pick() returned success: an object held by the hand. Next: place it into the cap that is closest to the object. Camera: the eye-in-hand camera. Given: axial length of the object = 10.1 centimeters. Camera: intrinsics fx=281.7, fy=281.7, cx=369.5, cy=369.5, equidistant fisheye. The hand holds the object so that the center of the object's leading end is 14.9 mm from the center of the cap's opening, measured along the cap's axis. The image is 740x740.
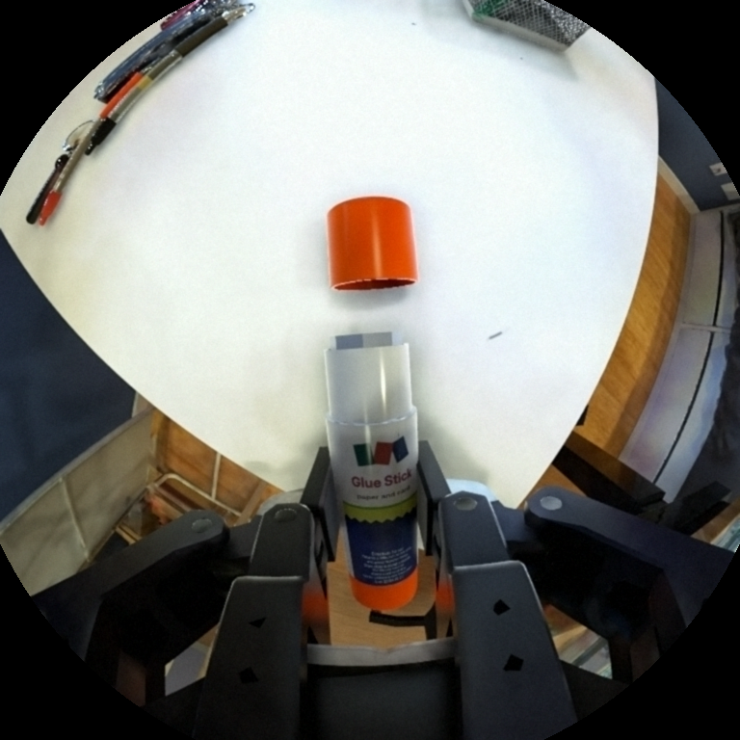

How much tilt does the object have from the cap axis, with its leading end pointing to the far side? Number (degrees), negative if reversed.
+3.9
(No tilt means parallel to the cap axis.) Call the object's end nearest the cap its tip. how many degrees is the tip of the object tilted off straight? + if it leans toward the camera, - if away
-3.9°
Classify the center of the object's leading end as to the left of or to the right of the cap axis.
Left
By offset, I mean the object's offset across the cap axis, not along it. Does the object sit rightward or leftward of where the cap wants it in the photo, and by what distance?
Leftward, 4.0 mm
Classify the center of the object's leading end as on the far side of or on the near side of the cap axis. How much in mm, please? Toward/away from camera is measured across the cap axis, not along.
Unclear from this view: somewhere between 10.0 mm to the near side and 1.0 mm to the far side. A closer look or another angle would help.
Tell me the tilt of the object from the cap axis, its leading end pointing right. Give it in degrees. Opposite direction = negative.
+0.1
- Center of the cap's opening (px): [374, 285]
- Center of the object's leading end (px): [365, 334]
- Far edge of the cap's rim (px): [374, 289]
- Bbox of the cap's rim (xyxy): [333, 278, 415, 290]
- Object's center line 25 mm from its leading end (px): [371, 417]
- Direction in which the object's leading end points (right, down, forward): [-0.07, -0.99, -0.11]
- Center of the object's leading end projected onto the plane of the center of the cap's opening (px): [361, 283]
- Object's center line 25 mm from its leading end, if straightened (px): [371, 415]
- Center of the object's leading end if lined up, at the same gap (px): [378, 331]
